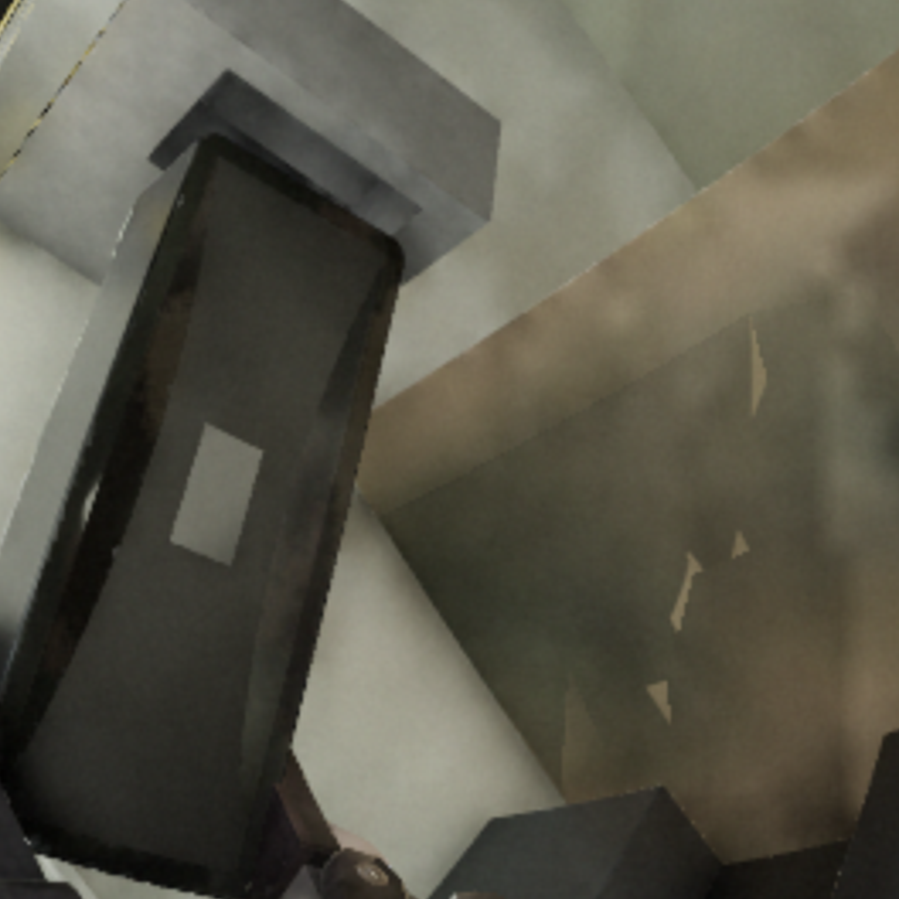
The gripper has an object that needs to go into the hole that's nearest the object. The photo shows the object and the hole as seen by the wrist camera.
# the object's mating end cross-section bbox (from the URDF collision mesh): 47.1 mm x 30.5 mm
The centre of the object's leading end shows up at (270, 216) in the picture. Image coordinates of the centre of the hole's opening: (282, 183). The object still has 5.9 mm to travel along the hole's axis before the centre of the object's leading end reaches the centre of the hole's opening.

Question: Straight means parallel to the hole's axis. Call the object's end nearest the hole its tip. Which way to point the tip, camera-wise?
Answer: Away from the camera.

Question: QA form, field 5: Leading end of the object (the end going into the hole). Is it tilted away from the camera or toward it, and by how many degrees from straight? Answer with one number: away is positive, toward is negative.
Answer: -11.8°

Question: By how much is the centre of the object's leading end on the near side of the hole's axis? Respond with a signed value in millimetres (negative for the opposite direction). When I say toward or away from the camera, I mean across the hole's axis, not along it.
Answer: -4

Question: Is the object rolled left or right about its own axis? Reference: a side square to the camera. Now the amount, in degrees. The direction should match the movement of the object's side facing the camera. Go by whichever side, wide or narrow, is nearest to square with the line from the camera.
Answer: Right, 21.4°

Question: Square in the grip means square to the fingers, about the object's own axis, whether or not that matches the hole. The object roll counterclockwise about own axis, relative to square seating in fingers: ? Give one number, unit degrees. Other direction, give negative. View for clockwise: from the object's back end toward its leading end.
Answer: -1.5
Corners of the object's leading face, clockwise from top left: (142, 190), (211, 125), (405, 242), (320, 291)
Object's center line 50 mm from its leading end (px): (197, 446)
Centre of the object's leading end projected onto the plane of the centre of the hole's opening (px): (277, 196)
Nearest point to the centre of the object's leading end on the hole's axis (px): (275, 203)
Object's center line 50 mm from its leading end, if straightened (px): (201, 420)
